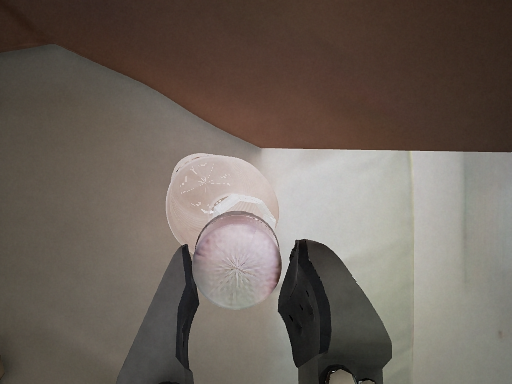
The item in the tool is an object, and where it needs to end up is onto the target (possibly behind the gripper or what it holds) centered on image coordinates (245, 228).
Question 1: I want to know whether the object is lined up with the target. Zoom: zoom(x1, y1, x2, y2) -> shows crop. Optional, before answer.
zoom(140, 180, 300, 340)
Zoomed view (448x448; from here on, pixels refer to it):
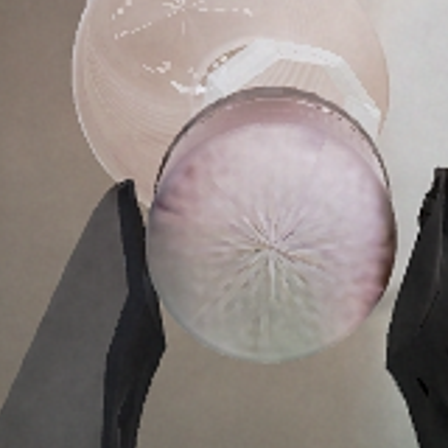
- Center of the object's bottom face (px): (272,202)
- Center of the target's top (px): (296,135)
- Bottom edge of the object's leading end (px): (273,315)
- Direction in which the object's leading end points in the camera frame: [-0.07, -0.11, 0.99]
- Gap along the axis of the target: 11.4 mm
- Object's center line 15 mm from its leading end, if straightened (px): (294,230)
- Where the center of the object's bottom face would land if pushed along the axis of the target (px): (258,183)
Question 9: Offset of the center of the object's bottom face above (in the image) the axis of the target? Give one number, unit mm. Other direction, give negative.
-7.2
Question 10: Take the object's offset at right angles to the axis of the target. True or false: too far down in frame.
True
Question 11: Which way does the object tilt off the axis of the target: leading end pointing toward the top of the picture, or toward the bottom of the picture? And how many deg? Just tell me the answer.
Up, 1 degree
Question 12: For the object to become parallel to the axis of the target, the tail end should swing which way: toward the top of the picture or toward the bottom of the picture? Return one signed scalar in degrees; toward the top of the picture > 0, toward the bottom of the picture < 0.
1
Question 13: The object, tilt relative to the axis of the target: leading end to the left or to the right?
Right
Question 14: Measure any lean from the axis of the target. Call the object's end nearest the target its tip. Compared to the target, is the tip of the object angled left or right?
Right.
